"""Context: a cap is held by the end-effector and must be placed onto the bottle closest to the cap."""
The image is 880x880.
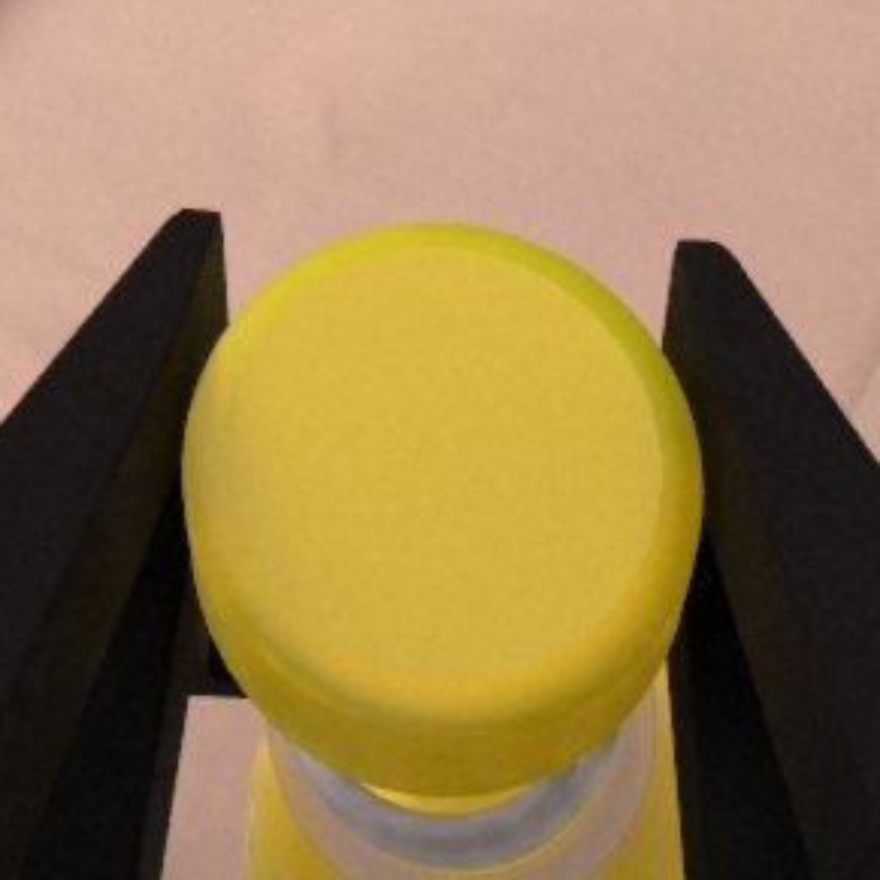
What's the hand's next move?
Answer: Swing the cap's upper end 7° to the left, pivoting on its leading end. Shift the cap 3 mm to the left. Then guide it straight on.
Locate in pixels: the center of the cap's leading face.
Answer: (434, 537)
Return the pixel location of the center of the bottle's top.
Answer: (438, 658)
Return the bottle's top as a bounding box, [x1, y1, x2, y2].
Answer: [278, 495, 605, 837]
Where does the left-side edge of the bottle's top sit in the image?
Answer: (274, 666)
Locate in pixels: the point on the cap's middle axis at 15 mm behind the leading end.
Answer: (438, 466)
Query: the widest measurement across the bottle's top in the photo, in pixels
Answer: 344 px
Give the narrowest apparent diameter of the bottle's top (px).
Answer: 325 px
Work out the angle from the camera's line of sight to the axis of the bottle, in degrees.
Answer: 15°
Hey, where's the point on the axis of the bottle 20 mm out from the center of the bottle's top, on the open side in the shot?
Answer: (408, 583)
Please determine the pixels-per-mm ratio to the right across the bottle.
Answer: 13.0
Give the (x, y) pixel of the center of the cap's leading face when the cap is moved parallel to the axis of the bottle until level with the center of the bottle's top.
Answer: (473, 649)
